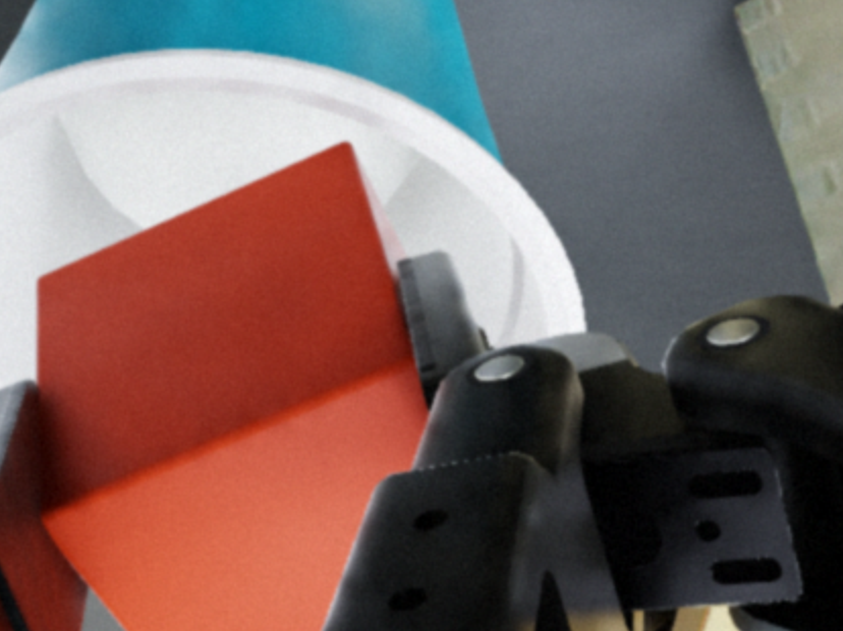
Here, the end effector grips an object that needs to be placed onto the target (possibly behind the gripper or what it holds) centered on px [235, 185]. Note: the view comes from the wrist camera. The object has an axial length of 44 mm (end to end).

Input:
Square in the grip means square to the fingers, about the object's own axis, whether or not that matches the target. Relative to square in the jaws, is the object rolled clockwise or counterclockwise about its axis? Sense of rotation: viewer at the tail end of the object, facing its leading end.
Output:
Counterclockwise

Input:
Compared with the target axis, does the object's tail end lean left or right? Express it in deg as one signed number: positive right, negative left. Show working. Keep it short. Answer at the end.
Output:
Leading end at x=260, y=327
30 mm back along its center line: x=289, y=482
If it were straight, that would be at x=246, y=499
The difference has a component of 40.0 px right
At about 8.43 px/mm, that's 40.0 / 8.43 = 4.7 mm
Its tail end leans asin(4.7 / 30) = 9° that way, so its leading end points left
Answer: 9

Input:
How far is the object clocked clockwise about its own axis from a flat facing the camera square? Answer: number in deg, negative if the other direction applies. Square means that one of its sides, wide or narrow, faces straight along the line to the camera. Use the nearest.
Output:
-16

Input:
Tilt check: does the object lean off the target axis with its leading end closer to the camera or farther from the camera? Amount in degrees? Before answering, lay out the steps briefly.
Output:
Leading end at x=260, y=327
30 mm back along its center line: x=289, y=482
If it were straight, that would be at x=246, y=499
The difference has a component of 17.0 px closer to the camera
At about 5.54 px/mm, that's 17.0 / 5.54 = 3.1 mm
Its tail end leans asin(3.1 / 30) = 6° that way, so its leading end points farther from the camera
Answer: 6° farther

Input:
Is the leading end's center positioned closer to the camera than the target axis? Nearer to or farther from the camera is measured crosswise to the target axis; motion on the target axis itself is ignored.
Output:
Yes

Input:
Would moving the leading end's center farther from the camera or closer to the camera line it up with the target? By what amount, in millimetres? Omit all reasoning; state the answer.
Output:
9.9 mm farther

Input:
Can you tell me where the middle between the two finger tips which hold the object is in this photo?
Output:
x=241, y=393

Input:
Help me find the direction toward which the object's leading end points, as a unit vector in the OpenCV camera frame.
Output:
[-0.13, -0.60, 0.79]

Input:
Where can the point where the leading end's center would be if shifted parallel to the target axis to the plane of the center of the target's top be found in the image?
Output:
x=275, y=137
